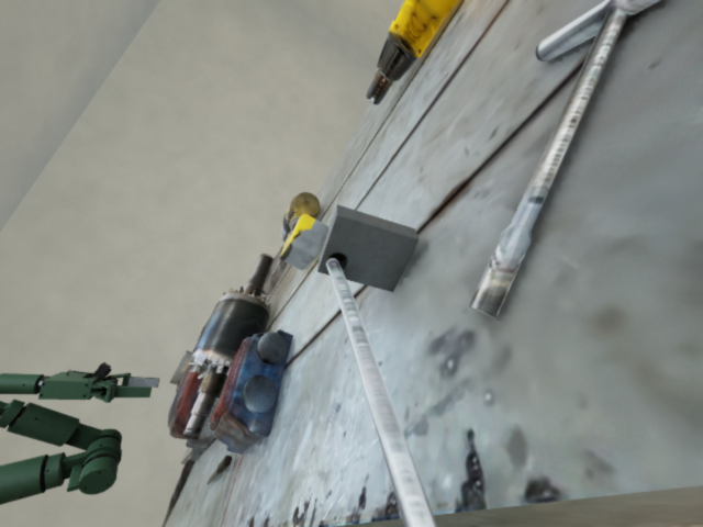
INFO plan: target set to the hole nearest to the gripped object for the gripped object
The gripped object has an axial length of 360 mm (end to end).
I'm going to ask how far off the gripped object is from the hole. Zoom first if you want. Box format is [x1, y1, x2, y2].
[280, 210, 390, 320]
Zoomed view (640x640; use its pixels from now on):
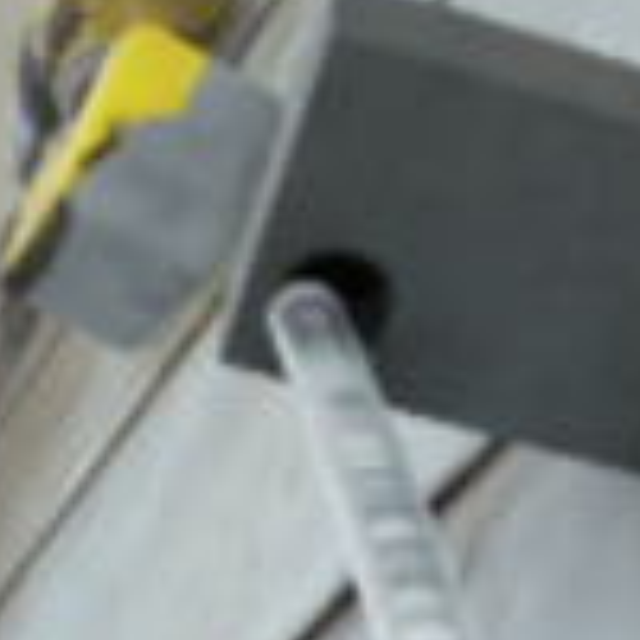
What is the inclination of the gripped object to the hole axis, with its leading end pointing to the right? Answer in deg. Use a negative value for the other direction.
-9
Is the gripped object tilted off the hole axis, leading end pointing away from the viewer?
yes
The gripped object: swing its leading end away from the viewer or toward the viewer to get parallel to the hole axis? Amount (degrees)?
toward, 3°
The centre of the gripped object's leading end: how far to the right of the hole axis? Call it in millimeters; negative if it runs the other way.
-4
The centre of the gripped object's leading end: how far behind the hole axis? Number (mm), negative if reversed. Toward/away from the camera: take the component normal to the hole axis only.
+1
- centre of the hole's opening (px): (334, 304)
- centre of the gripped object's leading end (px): (304, 314)
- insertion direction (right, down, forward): [-0.03, -0.52, 0.86]
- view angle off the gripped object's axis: 29°
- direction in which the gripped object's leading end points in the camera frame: [-0.19, -0.47, 0.86]
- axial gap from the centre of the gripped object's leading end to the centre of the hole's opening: 1 mm
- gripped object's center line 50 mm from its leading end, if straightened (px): (293, 564)
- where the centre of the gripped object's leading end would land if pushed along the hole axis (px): (305, 309)
